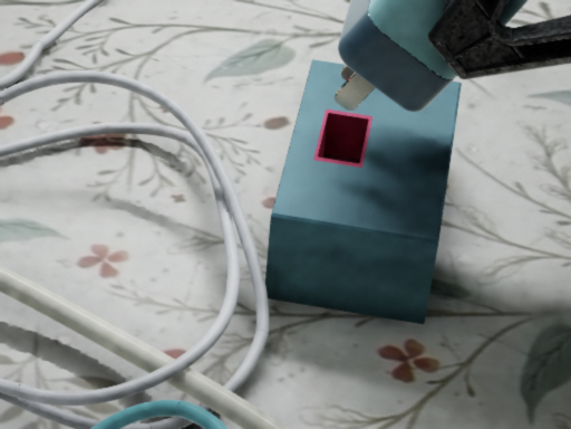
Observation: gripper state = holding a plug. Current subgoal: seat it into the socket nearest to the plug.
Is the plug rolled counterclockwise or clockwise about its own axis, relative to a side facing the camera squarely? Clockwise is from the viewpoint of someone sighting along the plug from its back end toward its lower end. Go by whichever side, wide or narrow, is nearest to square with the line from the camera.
Counterclockwise
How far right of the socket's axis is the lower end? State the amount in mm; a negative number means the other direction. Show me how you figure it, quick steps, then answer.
Lower end at (344, 92), socket at (343, 137)
Gap along the axis ≈ 14.2 mm
Pushed straight in, it lands at (339, 136)
Its miss has a component of 4.3 px left
Scale that way ≈ 3.84 px/mm
Offset = 4.3 / 3.84 = 1.1 mm
So: -1.1
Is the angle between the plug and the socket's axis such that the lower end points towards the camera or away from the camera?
Towards
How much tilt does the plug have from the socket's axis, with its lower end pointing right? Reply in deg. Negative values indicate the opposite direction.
-32
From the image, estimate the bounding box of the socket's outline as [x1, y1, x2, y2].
[317, 112, 369, 163]
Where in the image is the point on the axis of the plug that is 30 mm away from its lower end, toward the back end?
(419, 12)
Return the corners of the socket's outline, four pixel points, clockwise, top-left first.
(328, 112), (369, 119), (359, 163), (317, 156)
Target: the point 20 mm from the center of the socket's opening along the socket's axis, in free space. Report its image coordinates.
(350, 75)
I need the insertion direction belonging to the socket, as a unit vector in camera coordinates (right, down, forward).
[-0.07, 0.75, 0.66]
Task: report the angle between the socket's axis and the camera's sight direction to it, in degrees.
51 degrees
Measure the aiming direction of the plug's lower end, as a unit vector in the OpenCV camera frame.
[-0.59, 0.61, 0.52]
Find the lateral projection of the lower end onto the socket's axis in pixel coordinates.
(348, 94)
